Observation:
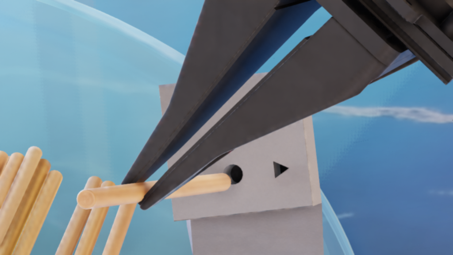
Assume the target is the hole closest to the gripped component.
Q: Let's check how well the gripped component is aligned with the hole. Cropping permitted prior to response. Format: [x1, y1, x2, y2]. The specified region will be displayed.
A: [190, 140, 290, 240]
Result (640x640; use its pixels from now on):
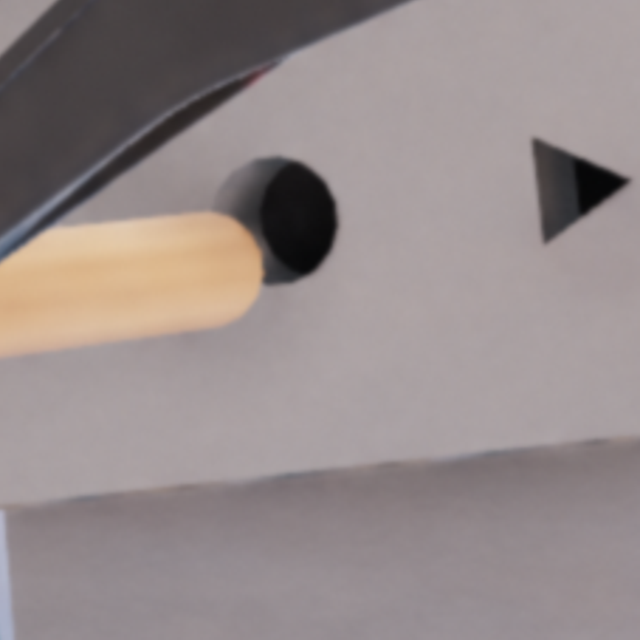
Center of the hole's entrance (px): (274, 220)
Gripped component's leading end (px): (206, 269)
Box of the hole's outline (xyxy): [211, 157, 337, 284]
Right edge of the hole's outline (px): (338, 221)
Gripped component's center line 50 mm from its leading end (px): (90, 284)
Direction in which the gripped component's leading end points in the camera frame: [0.13, 0.01, 0.99]
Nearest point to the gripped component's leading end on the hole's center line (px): (242, 224)
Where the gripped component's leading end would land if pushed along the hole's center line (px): (239, 265)
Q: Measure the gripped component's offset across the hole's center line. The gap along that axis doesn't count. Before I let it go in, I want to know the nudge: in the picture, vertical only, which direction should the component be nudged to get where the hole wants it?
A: Up
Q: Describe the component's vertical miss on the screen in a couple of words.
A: Too far down
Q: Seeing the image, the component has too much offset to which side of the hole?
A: The left
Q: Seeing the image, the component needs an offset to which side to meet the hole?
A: The right
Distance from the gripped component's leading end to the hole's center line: 3.6 mm
